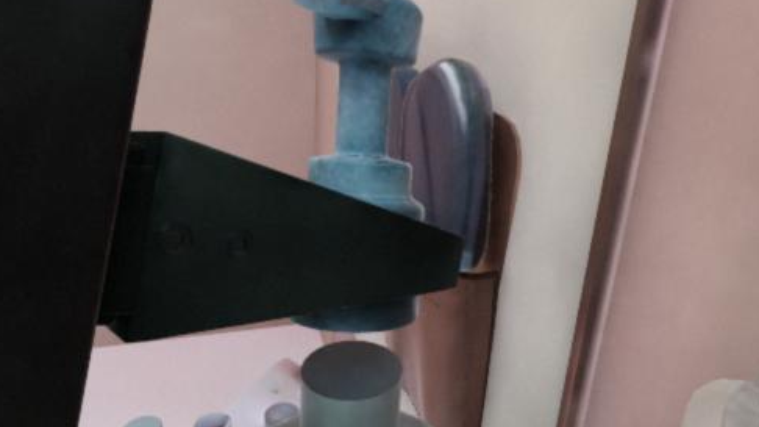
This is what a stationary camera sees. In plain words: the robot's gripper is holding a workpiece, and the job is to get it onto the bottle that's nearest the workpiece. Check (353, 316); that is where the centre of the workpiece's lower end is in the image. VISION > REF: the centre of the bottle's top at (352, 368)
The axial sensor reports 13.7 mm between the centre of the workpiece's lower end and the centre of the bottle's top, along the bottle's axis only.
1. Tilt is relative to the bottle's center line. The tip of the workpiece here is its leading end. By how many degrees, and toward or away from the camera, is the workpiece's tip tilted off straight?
17 degrees, toward the camera.

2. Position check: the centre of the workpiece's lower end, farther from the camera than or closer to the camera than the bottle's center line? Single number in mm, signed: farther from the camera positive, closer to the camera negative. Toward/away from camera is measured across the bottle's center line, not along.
1

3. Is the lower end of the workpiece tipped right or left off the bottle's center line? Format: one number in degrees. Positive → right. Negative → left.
-1

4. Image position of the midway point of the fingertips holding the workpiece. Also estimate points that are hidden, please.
(394, 247)

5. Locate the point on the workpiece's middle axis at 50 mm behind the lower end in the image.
(364, 95)

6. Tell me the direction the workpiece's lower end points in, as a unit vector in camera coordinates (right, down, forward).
[-0.06, 1.00, 0.06]

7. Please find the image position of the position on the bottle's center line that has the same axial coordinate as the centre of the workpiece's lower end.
(354, 317)

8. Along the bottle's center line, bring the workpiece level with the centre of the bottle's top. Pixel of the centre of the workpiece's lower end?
(351, 366)

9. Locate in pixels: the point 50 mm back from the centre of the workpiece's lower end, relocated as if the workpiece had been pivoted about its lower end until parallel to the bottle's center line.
(361, 97)
